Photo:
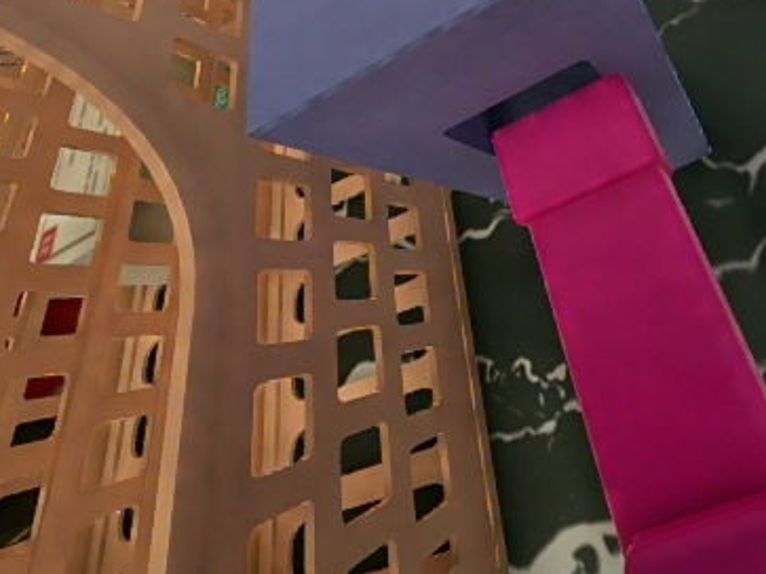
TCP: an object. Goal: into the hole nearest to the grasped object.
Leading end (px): (567, 113)
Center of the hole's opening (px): (535, 113)
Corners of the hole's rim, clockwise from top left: (438, 133), (585, 57), (619, 96), (496, 157)
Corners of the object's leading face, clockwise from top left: (487, 131), (618, 66), (639, 98), (526, 152)
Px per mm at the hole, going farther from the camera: 2.5
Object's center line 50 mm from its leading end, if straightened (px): (697, 468)
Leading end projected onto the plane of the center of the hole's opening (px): (564, 103)
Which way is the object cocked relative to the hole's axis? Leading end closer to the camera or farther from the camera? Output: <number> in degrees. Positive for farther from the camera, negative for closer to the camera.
-0.4
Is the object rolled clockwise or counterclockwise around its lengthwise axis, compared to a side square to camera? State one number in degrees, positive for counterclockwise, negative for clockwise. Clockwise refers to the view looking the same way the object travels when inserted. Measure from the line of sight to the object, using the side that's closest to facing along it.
13.2
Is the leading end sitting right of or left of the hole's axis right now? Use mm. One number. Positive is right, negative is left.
5.4
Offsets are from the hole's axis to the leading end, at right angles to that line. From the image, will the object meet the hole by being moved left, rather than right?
Yes
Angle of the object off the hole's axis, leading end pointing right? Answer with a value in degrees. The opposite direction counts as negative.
-0.2
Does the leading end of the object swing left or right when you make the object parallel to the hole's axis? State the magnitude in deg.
Right, 0.2°
